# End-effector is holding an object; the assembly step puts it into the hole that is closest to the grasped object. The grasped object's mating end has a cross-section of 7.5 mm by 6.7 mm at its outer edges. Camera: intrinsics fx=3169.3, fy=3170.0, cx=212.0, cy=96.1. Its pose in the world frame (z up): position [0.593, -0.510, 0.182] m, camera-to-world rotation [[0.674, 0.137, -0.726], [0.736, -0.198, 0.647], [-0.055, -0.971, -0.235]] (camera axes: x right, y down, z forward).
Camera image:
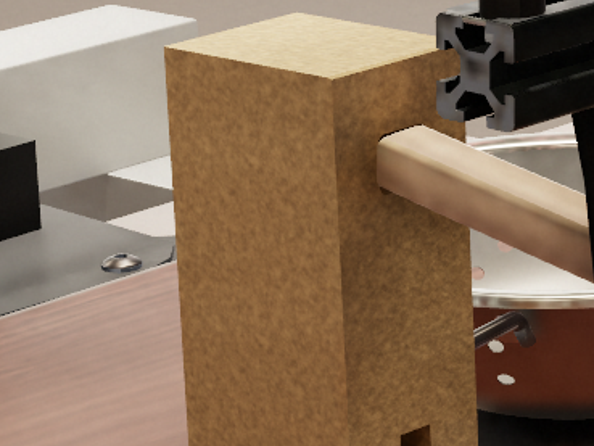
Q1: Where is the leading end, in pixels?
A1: [396, 153]
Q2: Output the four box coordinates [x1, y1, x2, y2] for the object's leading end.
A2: [374, 120, 418, 187]
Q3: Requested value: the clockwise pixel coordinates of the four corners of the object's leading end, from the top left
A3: [374, 137], [418, 120], [417, 169], [374, 187]
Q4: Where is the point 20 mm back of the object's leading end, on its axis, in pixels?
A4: [516, 205]
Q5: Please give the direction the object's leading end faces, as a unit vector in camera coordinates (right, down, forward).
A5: [-0.67, -0.29, 0.69]
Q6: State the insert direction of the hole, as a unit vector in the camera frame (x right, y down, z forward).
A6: [-0.67, -0.14, 0.73]
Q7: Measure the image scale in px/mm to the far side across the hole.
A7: 5.6
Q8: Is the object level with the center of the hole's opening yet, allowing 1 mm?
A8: yes
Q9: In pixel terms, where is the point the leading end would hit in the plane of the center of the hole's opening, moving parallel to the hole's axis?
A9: [391, 152]
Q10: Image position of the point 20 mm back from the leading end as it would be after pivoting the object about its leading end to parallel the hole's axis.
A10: [519, 179]
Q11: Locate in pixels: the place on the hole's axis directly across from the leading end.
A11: [407, 160]
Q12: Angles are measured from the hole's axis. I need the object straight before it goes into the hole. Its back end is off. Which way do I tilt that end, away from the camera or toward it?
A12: Toward the camera.
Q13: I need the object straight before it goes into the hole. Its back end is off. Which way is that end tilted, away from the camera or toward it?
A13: Away from the camera.
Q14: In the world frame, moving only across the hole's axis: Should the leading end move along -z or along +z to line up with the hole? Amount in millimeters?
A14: -z, 1 mm
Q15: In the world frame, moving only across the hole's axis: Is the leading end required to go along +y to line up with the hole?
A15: yes
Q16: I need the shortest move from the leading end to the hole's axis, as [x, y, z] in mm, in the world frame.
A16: [0.0, 1.9, -1.2]
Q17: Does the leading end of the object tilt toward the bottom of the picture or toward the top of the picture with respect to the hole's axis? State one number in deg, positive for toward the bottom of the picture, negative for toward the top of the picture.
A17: -9
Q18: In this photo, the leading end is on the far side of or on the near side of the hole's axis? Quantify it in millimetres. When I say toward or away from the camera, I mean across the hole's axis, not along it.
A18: near side, 2 mm
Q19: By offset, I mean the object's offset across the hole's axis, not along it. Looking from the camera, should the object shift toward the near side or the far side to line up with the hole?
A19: Far side
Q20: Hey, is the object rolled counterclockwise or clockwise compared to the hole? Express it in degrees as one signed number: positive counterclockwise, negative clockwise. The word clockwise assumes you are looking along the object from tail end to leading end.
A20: 5
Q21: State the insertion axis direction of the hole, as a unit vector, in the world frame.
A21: [-1.00, 0.00, 0.00]
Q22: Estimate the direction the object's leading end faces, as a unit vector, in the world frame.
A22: [-0.99, 0.01, 0.16]
